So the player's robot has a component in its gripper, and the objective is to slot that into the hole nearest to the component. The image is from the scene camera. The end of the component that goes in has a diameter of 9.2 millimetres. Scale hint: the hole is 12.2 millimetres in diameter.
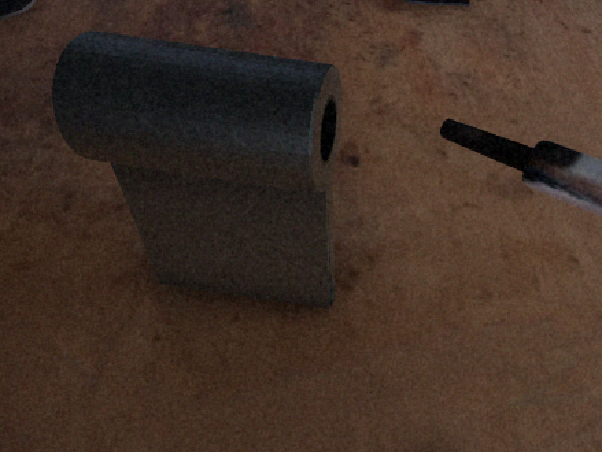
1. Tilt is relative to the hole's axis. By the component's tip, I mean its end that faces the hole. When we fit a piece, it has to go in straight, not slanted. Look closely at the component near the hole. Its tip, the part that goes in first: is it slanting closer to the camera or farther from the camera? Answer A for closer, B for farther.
B
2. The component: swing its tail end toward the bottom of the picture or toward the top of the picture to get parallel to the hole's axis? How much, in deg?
Up, 12.4 degrees
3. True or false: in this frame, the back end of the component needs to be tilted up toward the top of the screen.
True
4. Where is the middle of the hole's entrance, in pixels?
(328,130)
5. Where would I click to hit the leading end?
(443,127)
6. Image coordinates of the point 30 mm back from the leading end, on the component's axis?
(591,184)
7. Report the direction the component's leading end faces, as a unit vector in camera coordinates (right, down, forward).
[-0.87, -0.40, 0.30]
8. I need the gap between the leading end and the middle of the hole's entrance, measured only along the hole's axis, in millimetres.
22.3 mm
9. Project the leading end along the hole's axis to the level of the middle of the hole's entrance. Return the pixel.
(330,110)
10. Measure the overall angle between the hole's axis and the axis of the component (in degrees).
23.0 degrees
